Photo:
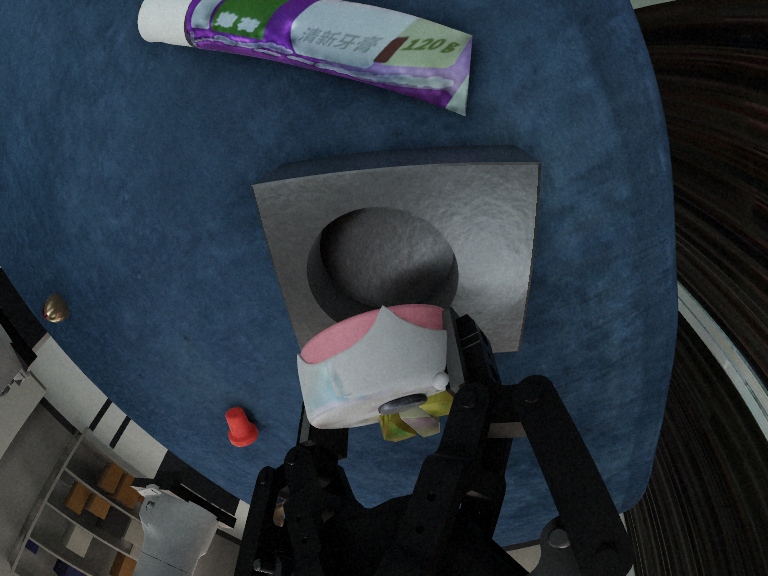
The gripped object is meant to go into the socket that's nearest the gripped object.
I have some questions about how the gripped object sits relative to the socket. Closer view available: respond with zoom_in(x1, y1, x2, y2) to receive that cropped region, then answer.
zoom_in(170, 100, 590, 520)
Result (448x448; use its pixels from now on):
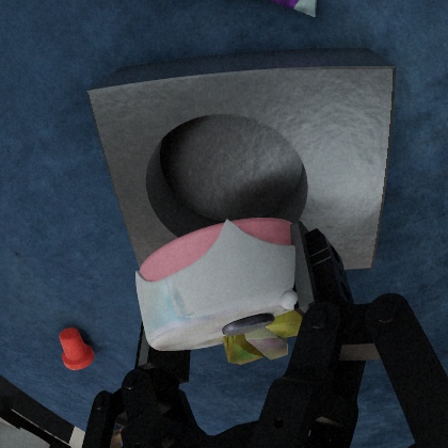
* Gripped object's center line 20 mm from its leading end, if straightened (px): [215, 294]
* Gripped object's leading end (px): [220, 257]
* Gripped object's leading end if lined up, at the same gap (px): [219, 227]
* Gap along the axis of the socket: 25.6 mm
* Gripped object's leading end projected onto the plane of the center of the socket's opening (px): [226, 220]
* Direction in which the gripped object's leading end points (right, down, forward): [-0.27, -0.84, 0.47]
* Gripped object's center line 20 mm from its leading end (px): [234, 304]
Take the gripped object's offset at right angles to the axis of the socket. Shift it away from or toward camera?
Toward
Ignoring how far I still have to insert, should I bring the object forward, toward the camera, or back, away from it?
I should bring it forward.
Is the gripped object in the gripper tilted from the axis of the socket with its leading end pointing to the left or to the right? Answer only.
Left
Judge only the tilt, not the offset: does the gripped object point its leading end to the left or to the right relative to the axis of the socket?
Left
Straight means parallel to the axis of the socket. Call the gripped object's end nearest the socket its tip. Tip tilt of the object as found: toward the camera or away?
As found, the tip is tilted 25° toward the camera.
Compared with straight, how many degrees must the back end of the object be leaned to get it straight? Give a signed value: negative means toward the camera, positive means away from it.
-25°
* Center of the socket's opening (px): [225, 191]
